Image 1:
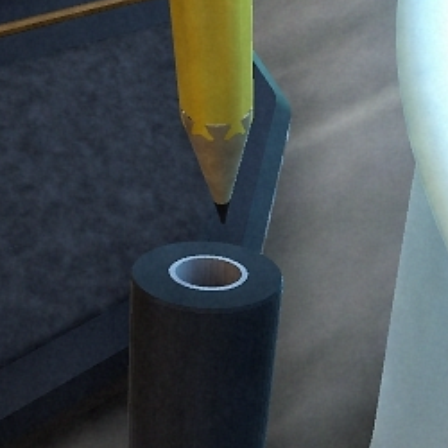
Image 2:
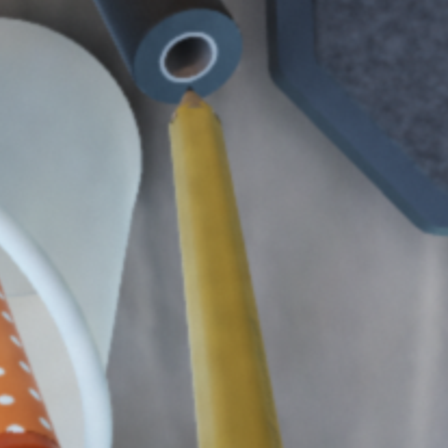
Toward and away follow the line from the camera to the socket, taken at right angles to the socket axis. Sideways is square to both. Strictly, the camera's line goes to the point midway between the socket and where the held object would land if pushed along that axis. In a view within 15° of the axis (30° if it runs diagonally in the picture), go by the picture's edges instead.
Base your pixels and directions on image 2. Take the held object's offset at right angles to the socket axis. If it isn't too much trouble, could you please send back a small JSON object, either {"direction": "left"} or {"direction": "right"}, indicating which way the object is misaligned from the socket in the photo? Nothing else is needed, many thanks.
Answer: {"direction": "left"}

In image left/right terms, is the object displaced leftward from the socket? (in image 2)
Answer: Yes

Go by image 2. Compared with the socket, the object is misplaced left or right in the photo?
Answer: Left

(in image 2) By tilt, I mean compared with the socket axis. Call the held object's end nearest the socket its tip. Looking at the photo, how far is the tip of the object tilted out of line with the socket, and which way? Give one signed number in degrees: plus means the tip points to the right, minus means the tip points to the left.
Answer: 7°

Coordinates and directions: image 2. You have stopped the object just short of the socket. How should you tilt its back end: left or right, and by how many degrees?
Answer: Right, 7°

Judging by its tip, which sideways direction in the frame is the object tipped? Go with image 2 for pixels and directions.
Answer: Right

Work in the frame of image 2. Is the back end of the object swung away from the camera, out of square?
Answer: No

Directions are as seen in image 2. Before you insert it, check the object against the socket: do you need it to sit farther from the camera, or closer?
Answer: Farther
